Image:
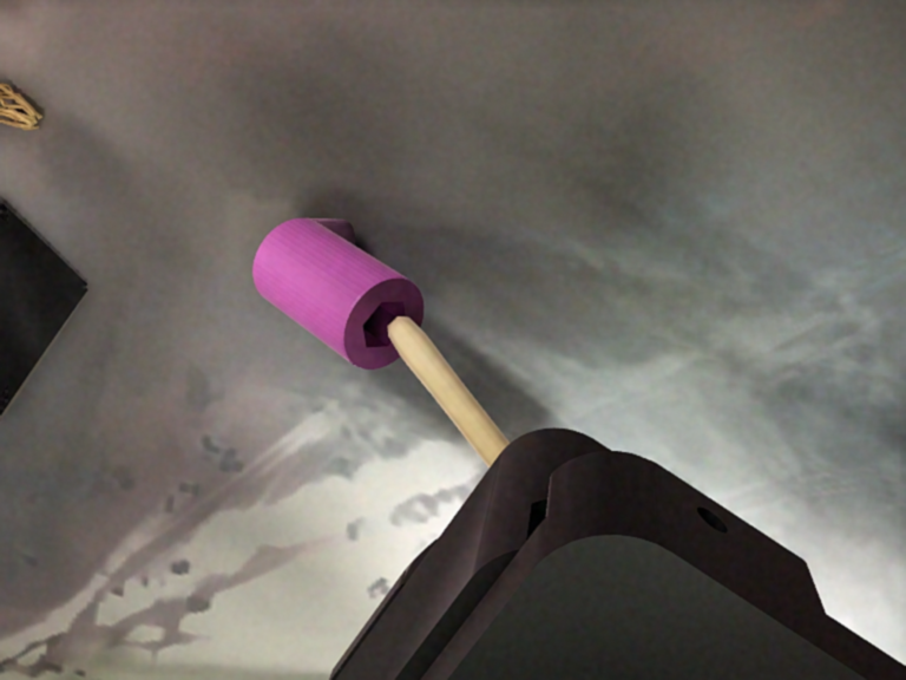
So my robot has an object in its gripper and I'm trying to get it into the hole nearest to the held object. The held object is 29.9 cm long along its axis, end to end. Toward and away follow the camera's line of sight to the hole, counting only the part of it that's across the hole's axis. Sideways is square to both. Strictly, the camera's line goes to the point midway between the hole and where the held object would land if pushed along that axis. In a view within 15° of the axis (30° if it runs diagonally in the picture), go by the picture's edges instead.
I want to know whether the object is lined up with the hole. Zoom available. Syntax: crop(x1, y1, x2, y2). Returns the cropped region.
crop(320, 230, 550, 460)
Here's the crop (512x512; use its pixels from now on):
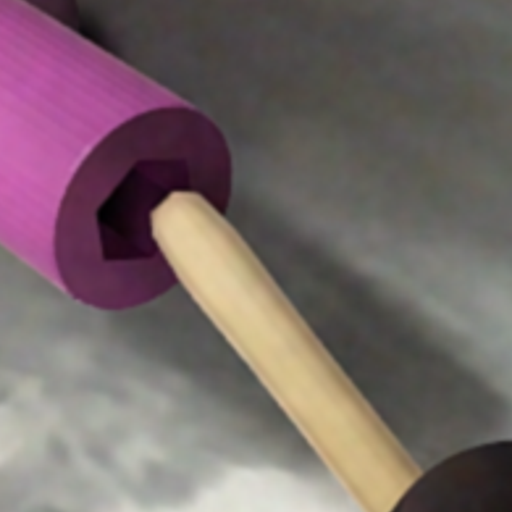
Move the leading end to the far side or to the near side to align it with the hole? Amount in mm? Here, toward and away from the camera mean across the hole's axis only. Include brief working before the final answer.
Leading end at [170, 207], hole at [145, 209]
Gap along the axis ≈ 1.5 mm
Pushed straight in, it lands at [160, 200]
Its miss has a component of 7.2 px to the far side
Scale that way ≈ 7.05 px/mm
Offset = 7.2 / 7.05 = 1.0 mm
Answer: Near side, 1.0 mm
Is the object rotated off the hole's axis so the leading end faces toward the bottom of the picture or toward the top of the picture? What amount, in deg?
Up, 13°
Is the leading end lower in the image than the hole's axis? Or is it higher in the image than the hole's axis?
Higher
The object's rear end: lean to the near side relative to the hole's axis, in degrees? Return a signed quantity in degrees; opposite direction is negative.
2
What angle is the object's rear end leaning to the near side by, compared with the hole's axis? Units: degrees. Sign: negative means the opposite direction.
2
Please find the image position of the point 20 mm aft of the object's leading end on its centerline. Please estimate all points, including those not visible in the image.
[268, 332]
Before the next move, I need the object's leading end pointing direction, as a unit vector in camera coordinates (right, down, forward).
[-0.48, -0.58, 0.65]
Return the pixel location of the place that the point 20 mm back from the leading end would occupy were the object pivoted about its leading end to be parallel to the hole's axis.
[303, 297]
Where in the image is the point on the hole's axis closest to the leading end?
[154, 216]
